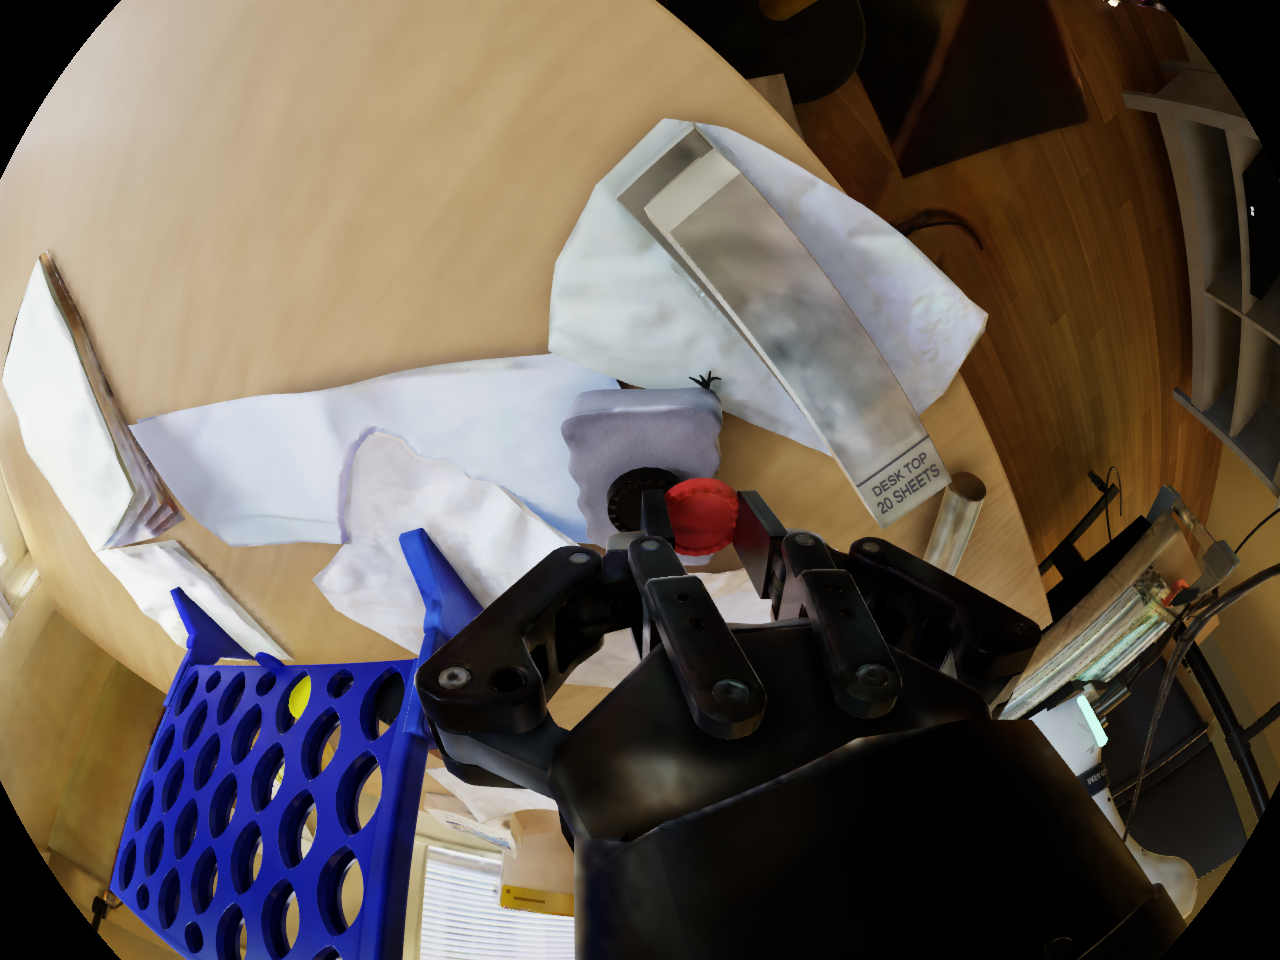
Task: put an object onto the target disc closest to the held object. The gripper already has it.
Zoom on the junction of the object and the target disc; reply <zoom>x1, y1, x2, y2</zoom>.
<zoom>500, 290, 840, 630</zoom>
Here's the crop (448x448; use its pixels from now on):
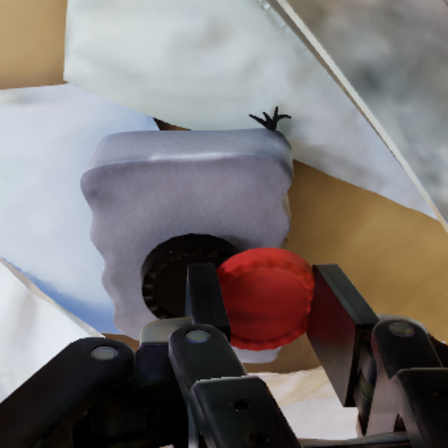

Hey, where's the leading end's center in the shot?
(262, 294)

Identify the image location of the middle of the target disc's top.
(197, 291)

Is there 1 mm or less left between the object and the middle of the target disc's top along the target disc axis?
No

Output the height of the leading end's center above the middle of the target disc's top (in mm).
5.2 mm

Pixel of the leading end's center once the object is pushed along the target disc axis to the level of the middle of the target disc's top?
(260, 281)

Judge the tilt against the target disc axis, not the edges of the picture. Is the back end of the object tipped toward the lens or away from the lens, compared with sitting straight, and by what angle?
Toward the lens, 4.5°

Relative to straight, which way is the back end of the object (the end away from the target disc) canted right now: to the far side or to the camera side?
Camera side
